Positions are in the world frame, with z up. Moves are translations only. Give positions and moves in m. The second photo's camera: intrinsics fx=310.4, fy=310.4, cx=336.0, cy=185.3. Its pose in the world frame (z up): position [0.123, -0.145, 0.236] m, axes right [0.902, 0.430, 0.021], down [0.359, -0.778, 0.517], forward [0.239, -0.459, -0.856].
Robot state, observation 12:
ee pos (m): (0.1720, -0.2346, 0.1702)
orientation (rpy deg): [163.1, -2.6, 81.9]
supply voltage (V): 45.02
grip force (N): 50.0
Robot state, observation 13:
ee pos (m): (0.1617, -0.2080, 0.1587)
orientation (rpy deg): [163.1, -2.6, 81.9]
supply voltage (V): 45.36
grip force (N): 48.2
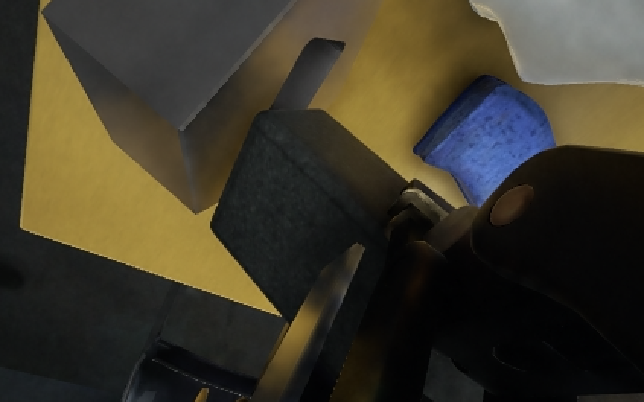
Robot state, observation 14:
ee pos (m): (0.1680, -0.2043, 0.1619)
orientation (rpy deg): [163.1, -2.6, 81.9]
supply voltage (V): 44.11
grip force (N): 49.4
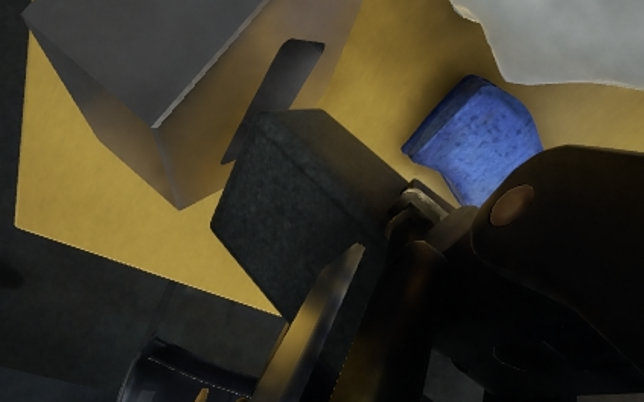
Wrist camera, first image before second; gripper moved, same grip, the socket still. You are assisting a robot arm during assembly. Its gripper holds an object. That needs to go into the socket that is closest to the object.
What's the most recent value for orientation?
[163.1, -2.6, 81.9]
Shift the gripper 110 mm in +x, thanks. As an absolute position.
(0.2780, -0.2043, 0.1619)
